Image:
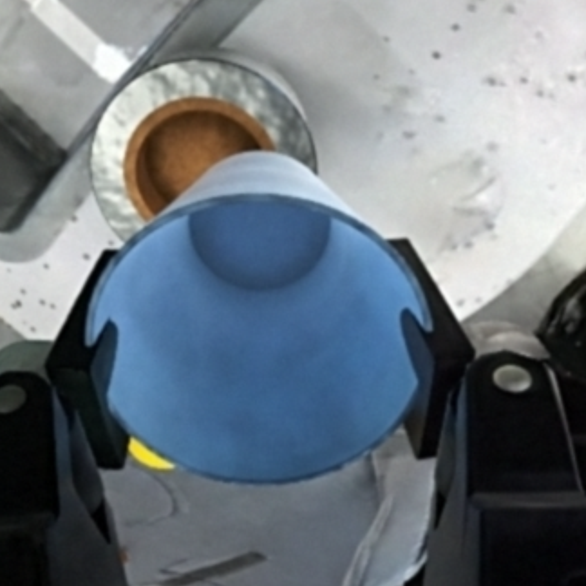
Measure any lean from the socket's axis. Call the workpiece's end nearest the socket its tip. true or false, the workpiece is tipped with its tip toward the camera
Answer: false
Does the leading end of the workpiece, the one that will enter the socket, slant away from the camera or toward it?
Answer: away
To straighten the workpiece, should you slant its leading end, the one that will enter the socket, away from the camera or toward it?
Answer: toward
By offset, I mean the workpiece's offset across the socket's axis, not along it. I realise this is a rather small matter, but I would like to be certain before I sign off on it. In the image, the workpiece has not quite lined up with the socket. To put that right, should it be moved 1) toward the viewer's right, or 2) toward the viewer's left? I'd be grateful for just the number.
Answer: 2
